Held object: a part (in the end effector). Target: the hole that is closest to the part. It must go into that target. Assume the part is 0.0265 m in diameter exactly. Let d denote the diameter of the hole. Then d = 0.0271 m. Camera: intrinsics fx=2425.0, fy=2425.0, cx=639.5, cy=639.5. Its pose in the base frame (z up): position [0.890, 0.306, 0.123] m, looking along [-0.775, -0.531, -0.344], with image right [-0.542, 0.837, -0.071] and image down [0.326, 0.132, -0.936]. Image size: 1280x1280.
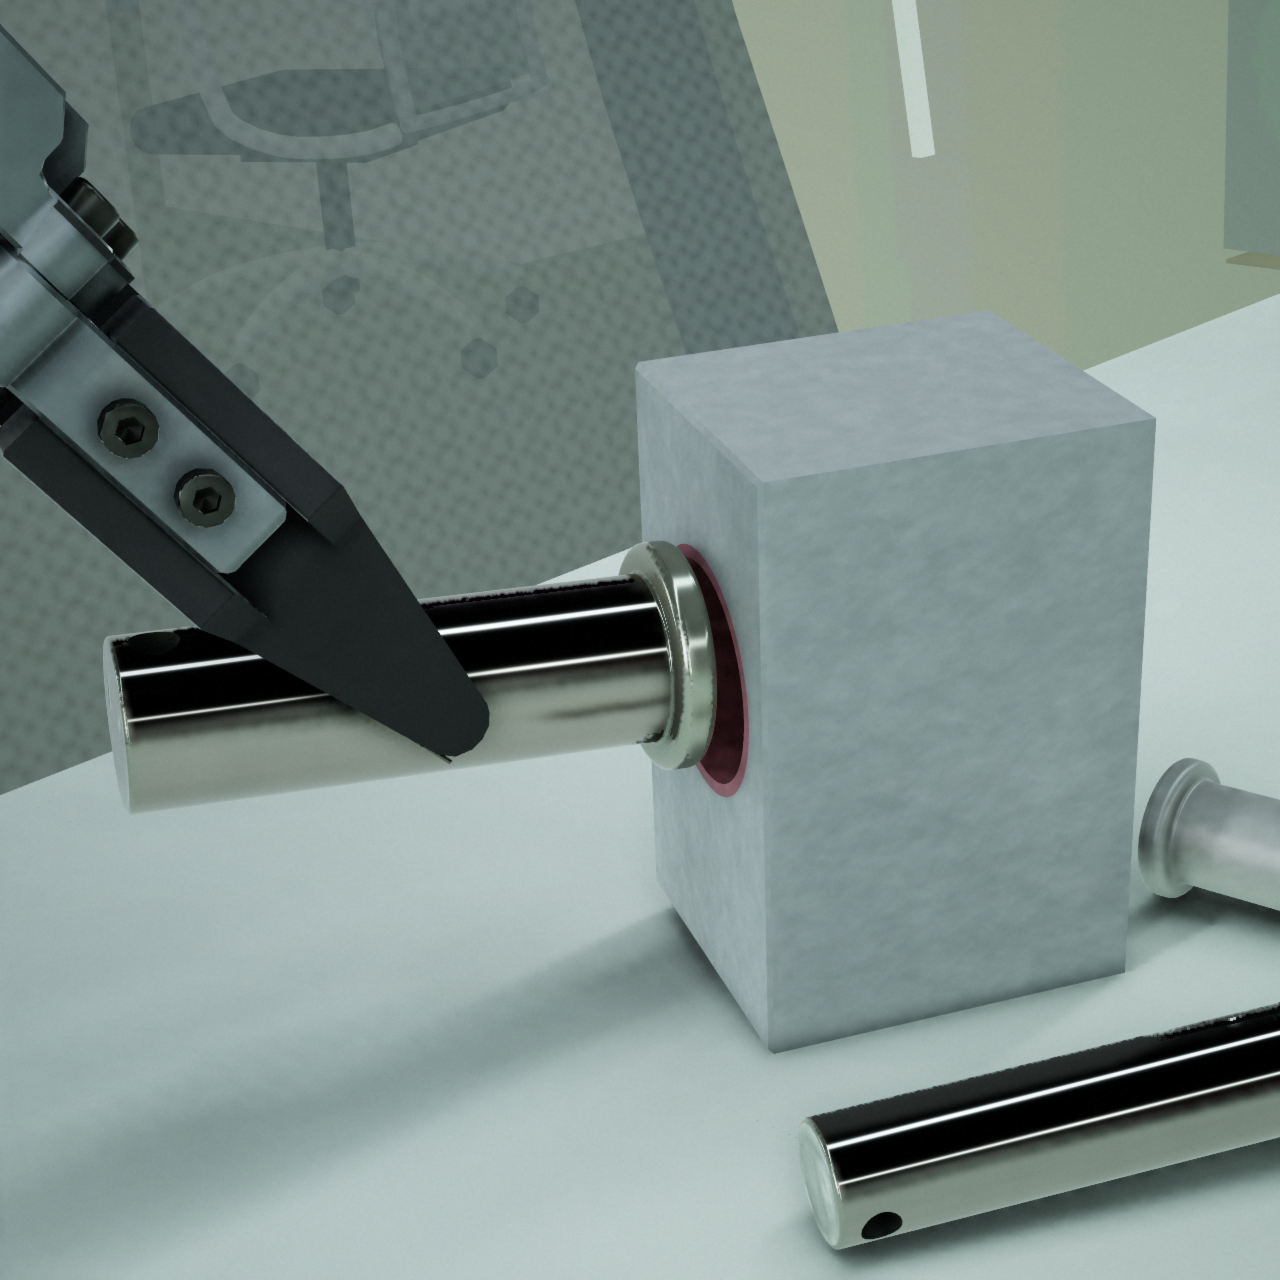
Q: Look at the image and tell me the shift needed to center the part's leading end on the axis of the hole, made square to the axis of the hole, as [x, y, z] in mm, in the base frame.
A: [-1.4, -1.7, -3.6]
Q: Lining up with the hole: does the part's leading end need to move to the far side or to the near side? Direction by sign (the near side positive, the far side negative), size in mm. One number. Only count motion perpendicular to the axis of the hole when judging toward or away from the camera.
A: -3.4
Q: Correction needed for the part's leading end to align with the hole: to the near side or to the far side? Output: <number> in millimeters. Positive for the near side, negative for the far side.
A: -3.4
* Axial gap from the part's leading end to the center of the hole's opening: 3.3 mm
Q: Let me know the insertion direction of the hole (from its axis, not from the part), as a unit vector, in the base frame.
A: [-0.78, 0.63, 0.00]
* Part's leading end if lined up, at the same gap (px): [676, 675]
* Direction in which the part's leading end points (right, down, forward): [0.95, -0.12, 0.29]
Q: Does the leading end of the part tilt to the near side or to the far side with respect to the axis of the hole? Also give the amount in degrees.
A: Far side, 1.4 deg
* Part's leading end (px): [680, 653]
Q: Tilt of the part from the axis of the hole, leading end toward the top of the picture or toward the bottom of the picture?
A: Down
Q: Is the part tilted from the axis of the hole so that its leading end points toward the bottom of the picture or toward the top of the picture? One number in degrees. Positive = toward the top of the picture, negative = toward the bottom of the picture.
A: -2.8
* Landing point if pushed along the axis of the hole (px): [707, 648]
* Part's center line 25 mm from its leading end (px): [472, 680]
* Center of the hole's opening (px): [703, 670]
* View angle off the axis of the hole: 73.1 deg
